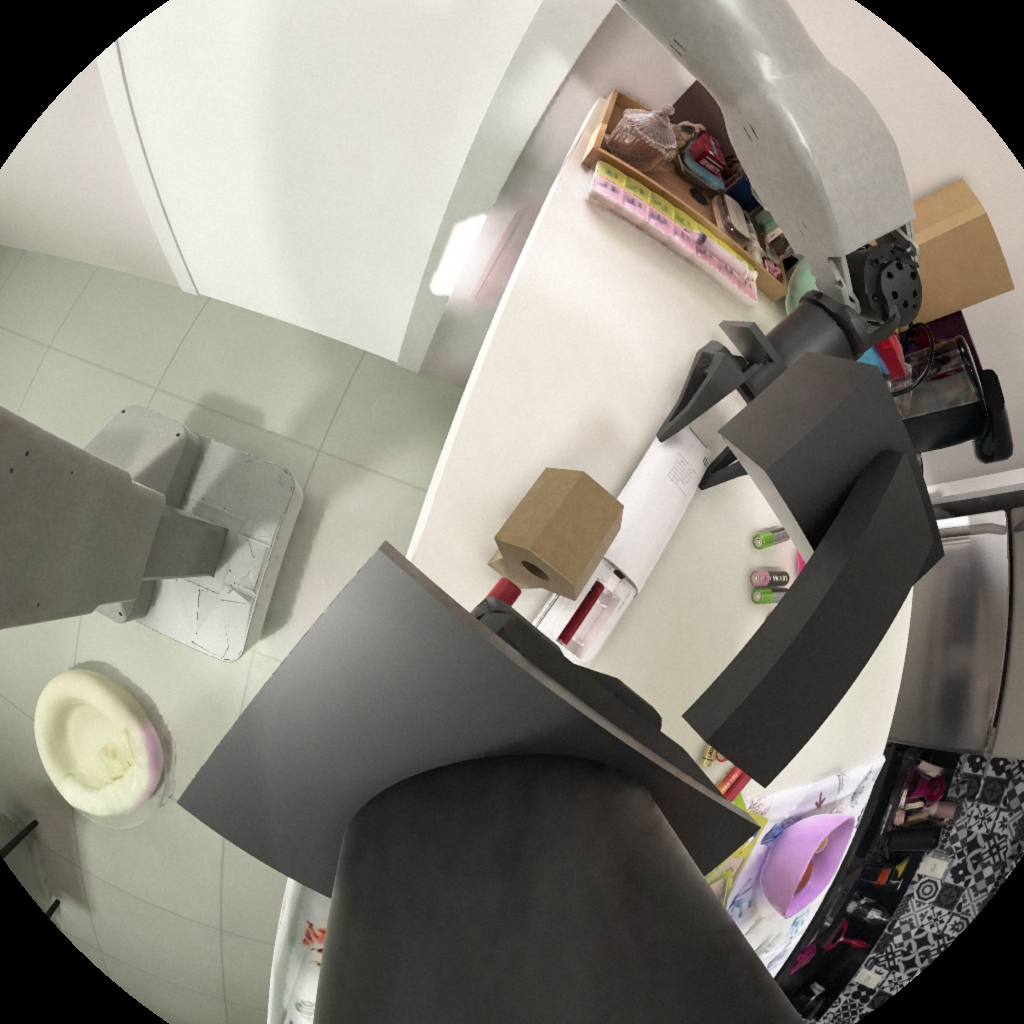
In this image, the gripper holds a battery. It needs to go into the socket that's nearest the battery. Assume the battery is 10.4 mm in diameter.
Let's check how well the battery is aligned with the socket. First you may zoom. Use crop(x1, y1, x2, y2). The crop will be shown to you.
crop(440, 460, 590, 610)
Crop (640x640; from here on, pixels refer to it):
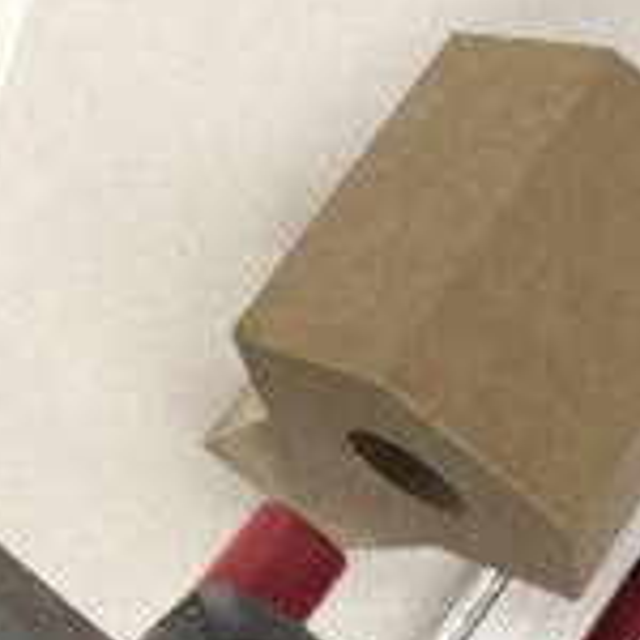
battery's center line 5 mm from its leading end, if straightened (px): (277, 572)
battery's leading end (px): (308, 528)
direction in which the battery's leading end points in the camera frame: [0.60, -0.74, 0.30]
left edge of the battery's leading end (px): (263, 494)

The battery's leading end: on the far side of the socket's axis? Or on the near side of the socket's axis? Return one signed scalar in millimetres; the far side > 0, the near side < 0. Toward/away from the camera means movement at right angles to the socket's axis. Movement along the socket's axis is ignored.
-24

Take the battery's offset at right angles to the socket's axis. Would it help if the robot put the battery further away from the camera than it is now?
Yes
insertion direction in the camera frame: [0.57, -0.76, 0.32]
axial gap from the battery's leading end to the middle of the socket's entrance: 15 mm
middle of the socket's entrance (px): (406, 472)

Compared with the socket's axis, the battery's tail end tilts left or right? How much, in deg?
left, 2°

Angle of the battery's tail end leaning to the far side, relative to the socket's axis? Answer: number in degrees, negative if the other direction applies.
1
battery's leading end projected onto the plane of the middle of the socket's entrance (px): (402, 396)
